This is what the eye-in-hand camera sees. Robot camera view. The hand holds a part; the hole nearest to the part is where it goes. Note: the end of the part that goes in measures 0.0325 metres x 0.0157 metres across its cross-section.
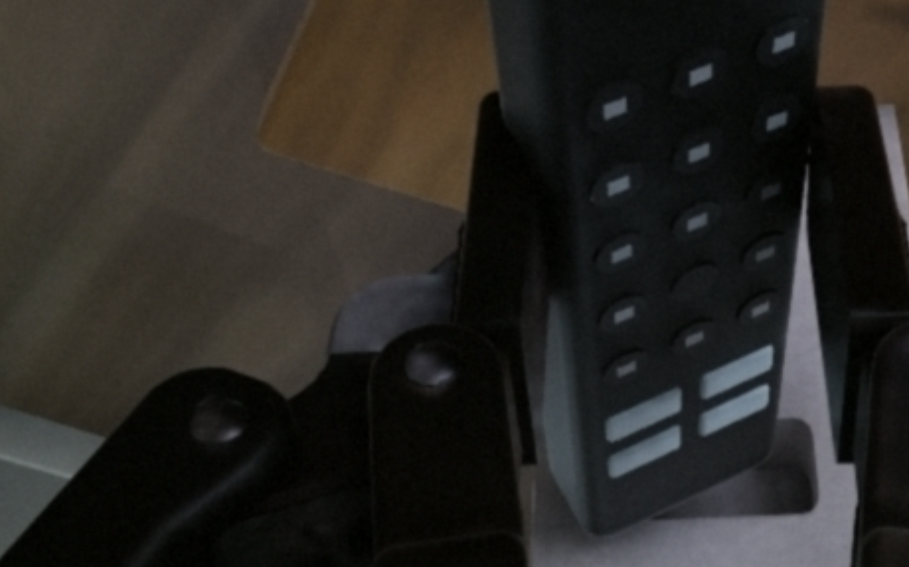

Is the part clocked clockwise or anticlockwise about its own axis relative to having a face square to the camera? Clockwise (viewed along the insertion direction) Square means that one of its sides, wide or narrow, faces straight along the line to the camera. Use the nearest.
Anticlockwise

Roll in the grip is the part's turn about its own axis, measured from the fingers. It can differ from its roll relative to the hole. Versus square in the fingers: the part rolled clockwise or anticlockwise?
Anticlockwise

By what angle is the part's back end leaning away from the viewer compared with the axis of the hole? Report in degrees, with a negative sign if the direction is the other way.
-0.5

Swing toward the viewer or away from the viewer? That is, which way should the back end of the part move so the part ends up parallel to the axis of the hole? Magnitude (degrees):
0.5° away

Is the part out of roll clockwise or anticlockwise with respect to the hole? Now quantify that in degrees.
27.2° anticlockwise

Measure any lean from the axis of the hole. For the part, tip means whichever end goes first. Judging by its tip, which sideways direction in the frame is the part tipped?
Left

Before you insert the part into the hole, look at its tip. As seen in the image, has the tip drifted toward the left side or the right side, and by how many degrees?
The left side, 3.8 degrees
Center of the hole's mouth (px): (706, 468)
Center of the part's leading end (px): (663, 466)
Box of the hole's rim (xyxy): [599, 416, 820, 522]
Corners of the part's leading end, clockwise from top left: (555, 468), (722, 390), (771, 464), (599, 548)
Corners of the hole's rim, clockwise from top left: (599, 426), (811, 416), (820, 513), (599, 522)
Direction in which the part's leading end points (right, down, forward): [0.04, 0.62, 0.78]
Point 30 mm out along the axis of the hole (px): (697, 363)
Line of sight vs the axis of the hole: 28.3°
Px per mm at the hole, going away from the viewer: 5.9
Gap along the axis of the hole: 1.4 mm
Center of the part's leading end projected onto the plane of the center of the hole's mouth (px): (663, 470)
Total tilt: 3.8°
